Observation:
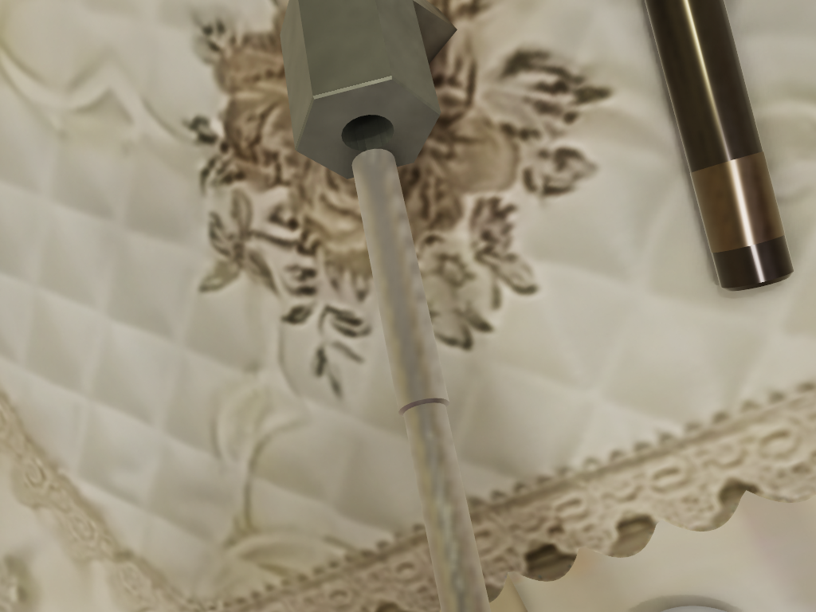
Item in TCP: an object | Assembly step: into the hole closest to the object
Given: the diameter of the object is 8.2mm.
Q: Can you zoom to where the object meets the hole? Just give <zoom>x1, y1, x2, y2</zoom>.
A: <zoom>210, 100, 490, 380</zoom>
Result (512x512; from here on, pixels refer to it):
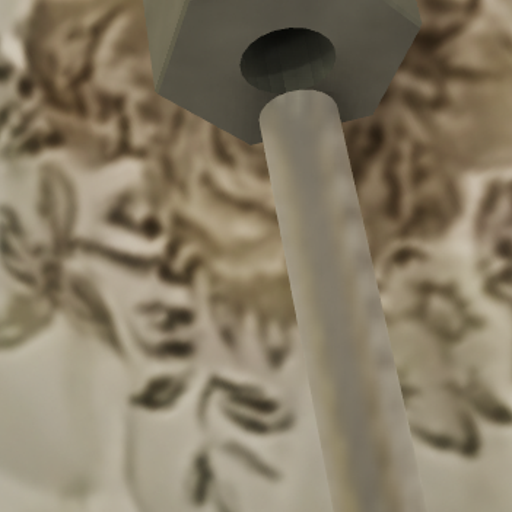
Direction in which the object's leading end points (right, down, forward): [-0.18, -0.87, 0.45]
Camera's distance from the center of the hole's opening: 14.4 cm
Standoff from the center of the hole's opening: 5.8 mm
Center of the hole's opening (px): [288, 61]
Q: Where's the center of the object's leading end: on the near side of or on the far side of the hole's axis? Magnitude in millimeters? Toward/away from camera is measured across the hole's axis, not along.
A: Far side, 1.8 mm
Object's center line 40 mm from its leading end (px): [370, 464]
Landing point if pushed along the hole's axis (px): [290, 72]
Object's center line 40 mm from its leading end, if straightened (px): [365, 466]
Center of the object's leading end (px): [298, 116]
